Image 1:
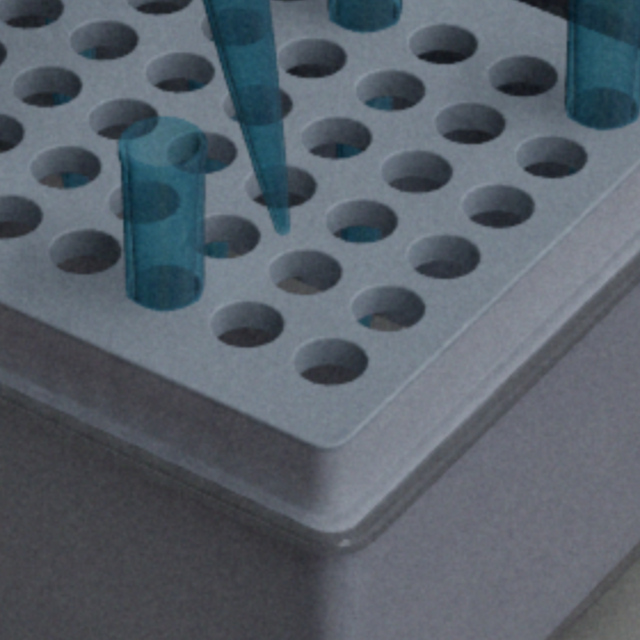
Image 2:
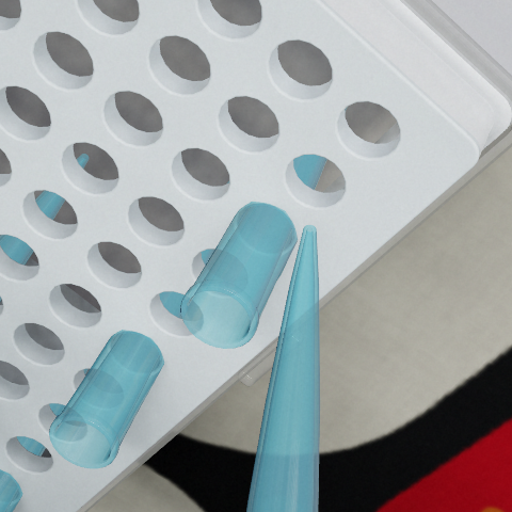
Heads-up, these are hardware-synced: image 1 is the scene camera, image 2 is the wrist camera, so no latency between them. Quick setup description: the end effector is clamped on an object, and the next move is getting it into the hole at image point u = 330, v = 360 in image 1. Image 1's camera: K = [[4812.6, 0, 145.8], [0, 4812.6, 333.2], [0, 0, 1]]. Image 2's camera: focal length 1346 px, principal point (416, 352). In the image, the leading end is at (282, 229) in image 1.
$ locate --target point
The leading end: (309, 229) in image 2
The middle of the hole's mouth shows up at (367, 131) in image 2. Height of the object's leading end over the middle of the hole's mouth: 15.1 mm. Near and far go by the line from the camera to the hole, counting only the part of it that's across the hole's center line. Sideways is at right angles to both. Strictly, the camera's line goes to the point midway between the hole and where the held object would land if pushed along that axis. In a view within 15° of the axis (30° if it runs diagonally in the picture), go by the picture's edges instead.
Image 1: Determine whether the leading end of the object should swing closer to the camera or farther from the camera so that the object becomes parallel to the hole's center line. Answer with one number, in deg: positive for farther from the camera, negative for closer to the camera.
-12
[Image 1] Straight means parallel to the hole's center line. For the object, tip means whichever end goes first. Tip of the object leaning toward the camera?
No
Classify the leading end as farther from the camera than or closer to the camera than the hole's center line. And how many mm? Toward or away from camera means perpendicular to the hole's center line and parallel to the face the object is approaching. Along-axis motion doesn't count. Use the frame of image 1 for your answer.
Farther, 2.6 mm
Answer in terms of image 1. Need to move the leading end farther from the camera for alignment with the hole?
No
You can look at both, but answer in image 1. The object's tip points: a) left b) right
b
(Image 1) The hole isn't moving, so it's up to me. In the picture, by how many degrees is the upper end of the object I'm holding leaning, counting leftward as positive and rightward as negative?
7°
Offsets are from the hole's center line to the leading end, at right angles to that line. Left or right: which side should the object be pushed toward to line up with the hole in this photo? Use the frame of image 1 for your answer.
right
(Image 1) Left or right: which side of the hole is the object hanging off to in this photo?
left
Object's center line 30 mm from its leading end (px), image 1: (243, 33)
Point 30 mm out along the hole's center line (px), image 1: (332, 128)
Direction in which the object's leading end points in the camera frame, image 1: [0.15, 0.62, 0.77]
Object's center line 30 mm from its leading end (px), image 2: (289, 438)
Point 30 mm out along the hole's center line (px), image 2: (298, 275)
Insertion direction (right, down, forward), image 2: [0.21, -0.61, 0.76]
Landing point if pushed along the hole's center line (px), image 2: (343, 161)
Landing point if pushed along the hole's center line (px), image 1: (282, 343)
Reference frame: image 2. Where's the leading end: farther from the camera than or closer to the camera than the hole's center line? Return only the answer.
Farther
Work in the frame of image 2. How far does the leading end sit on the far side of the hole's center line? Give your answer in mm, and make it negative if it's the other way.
5.5
